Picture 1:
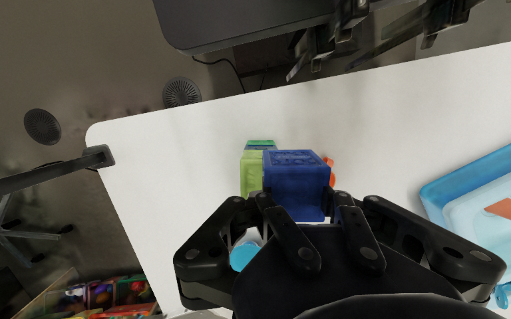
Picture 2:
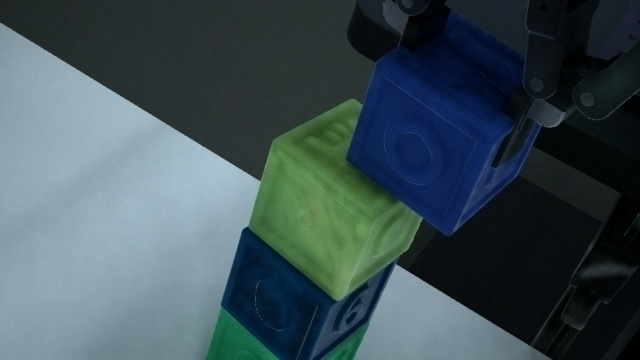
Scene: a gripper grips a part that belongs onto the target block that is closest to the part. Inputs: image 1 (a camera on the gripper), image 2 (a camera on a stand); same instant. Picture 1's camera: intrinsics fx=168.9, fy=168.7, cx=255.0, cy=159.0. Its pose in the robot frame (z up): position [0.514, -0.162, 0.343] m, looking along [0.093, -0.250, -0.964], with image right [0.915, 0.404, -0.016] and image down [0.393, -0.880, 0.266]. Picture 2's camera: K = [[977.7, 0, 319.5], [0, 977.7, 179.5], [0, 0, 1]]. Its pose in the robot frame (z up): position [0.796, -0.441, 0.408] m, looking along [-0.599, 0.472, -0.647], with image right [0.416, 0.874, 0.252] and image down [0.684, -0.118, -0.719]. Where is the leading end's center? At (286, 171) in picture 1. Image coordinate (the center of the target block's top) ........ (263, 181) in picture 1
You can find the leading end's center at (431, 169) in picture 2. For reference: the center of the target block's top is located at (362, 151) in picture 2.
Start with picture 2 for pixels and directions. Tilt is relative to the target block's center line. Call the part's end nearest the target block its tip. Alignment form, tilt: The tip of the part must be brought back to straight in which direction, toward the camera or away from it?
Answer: The tip must be brought back 3.8° toward the camera.

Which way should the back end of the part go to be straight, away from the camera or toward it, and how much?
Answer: Away from the camera, 3.8 degrees.

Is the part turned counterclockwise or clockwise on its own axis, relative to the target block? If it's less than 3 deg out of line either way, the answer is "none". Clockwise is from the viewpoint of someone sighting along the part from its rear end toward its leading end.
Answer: none

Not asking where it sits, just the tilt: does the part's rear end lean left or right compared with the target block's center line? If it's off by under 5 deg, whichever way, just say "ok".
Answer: ok

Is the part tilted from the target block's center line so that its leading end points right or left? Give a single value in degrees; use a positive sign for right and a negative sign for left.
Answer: 1.6

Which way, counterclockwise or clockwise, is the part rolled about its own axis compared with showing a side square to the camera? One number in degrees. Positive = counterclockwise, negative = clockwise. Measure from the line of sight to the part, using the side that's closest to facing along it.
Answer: -20.7
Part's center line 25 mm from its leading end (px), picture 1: (289, 181)
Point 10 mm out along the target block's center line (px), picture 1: (263, 184)
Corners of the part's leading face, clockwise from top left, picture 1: (262, 149), (312, 148), (307, 192), (262, 192)
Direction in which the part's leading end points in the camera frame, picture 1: [0.02, -0.33, 0.94]
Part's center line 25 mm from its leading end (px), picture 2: (449, 125)
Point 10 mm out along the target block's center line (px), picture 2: (369, 133)
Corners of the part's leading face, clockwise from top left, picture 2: (342, 160), (417, 108), (517, 177), (447, 239)
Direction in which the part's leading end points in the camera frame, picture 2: [-0.21, 0.69, 0.69]
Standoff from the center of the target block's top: 3.4 mm
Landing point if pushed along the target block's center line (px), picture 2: (429, 175)
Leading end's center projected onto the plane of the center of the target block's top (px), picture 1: (285, 170)
